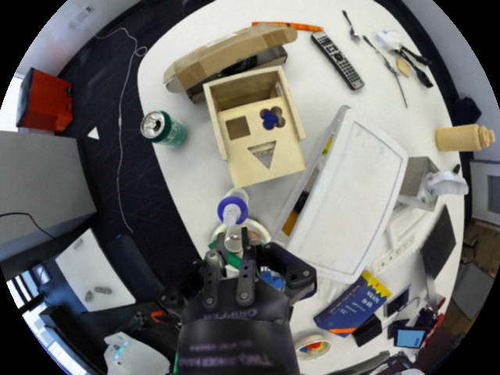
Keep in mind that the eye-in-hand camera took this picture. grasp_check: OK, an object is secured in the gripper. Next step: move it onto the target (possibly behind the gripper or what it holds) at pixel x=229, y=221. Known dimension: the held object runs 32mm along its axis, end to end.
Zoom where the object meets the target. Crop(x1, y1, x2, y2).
crop(190, 190, 290, 290)
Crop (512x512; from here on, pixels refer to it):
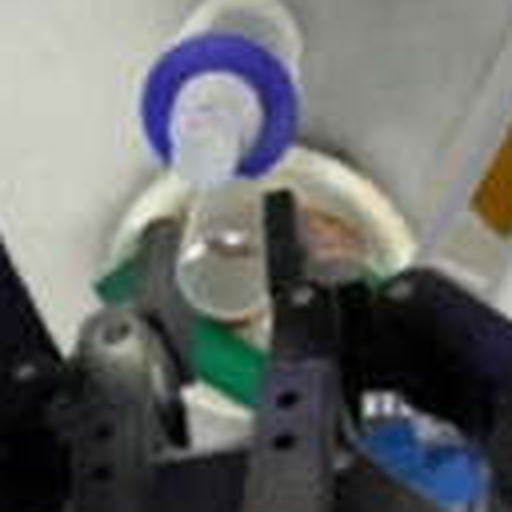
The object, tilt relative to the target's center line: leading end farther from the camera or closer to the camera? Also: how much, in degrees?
2 deg closer
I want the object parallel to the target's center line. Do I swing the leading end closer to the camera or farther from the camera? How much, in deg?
2 deg farther
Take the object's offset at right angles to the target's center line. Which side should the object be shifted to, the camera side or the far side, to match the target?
The camera side, 7.2 mm.
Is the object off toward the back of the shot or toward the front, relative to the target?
Toward the back
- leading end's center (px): [237, 220]
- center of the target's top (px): [203, 159]
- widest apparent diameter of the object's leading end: 96 px
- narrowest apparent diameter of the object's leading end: 87 px
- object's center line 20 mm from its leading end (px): [231, 253]
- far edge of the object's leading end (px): [225, 261]
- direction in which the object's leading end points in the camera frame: [0.00, -0.14, 0.99]
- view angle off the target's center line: 18 deg
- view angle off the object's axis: 23 deg
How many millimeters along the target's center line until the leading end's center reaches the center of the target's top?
Can't tell exactly from this far: roughly 2 to 28 mm. A closer look would settle it.
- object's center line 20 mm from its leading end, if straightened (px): [231, 251]
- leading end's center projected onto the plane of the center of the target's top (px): [242, 197]
